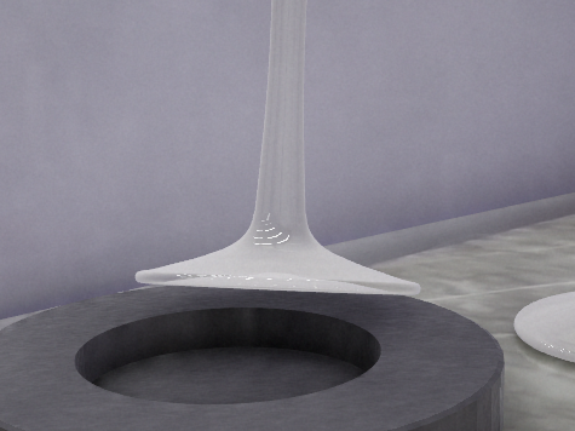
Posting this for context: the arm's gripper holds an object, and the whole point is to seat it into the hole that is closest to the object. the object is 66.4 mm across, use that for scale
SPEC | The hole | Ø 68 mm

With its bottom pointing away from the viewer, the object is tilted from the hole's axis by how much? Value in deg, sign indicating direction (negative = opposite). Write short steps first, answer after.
If it were straight, the object would be seen about 74° from end-on
It's seen about 89° from end-on
Its back end leans 89 - 74 = 15° away from the viewer, so its bottom points toward the viewer
Final answer: -15

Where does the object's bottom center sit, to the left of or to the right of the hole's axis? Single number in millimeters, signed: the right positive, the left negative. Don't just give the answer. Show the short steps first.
Bottom at (276, 289), hole at (227, 350)
Gap along the axis ≈ 8.7 mm
Pushed straight in, it lands at (277, 324)
Its miss has a component of 51.5 px to the right
Scale that way ≈ 4.37 px/mm
Offset = 51.5 / 4.37 = 11.8 mm
Final answer: 11.8

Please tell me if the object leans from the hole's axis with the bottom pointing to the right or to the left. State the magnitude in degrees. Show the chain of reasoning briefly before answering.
Bottom at (276, 289)
50 mm back along its center line: (286, 75)
If it were straight, that would be at (270, 74)
The difference has a component of 18.0 px to the right
At about 4.37 px/mm, that's 18.0 / 4.37 = 4.1 mm
Its back end leans asin(4.1 / 50) = 5° that way, so its bottom points to the left
Final answer: left, 5 degrees

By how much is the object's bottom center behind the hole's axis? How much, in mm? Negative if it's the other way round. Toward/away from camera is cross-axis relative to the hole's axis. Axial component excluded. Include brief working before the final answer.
Bottom at (276, 289), hole at (227, 350)
Gap along the axis ≈ 8.7 mm
Pushed straight in, it lands at (277, 324)
Its miss has a component of 24.4 px away from the viewer
Scale that way ≈ 1.32 px/mm
Offset = 24.4 / 1.32 = 18.5 mm
Final answer: 18.5
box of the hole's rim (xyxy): [74, 307, 381, 404]
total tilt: 16 degrees
